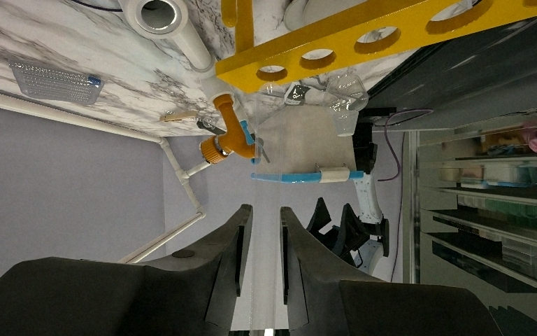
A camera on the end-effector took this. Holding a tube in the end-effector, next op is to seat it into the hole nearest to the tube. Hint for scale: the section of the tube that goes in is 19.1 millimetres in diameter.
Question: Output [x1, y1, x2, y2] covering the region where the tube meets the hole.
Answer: [210, 40, 350, 180]
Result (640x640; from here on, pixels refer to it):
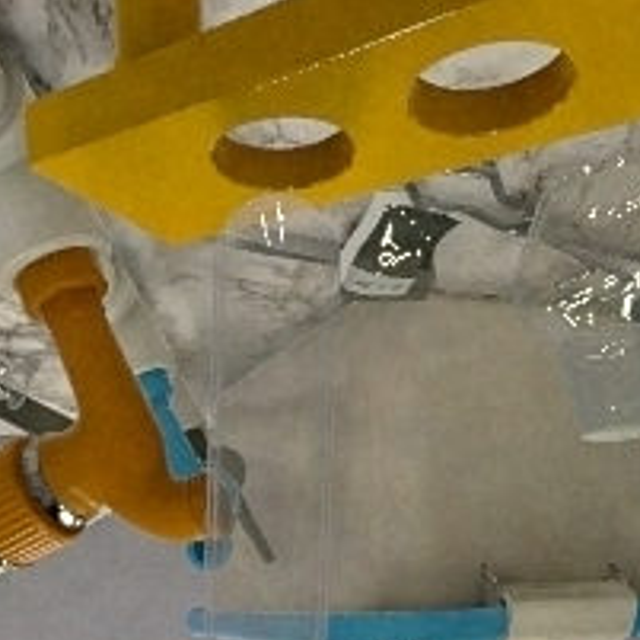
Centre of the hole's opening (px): (283, 157)
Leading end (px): (279, 198)
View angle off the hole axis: 64°
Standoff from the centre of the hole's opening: 6.1 mm
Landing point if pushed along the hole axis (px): (278, 159)
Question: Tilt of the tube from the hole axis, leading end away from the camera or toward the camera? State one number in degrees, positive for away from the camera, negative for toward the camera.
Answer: -5
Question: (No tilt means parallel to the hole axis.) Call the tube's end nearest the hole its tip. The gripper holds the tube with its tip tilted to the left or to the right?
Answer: The tip is tilted to the right.
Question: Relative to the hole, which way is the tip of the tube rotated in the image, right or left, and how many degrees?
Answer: Right, 4 degrees
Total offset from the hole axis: 1.0 mm
